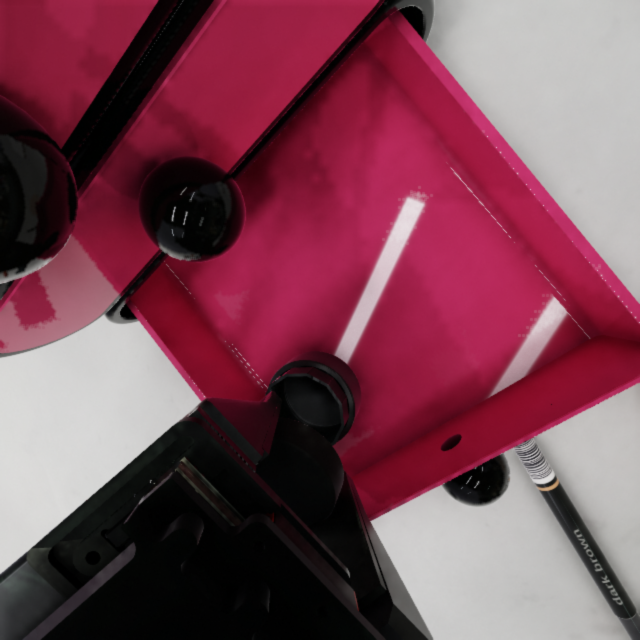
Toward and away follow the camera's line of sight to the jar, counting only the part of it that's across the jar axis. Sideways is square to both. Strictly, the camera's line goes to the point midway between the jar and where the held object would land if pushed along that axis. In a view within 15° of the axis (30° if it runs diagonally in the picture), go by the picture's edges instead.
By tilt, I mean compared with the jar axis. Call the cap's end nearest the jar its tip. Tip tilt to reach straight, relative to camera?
12° away from the camera.
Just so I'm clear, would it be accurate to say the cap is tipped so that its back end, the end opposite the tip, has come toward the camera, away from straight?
No
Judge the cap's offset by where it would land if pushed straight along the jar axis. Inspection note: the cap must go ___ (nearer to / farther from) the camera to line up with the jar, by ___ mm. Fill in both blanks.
Nearer to, 10.3 mm
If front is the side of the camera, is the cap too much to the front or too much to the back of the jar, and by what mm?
Too much to the back, 10.3 mm.
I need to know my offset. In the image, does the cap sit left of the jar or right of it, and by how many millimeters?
Right of it, 8.7 mm
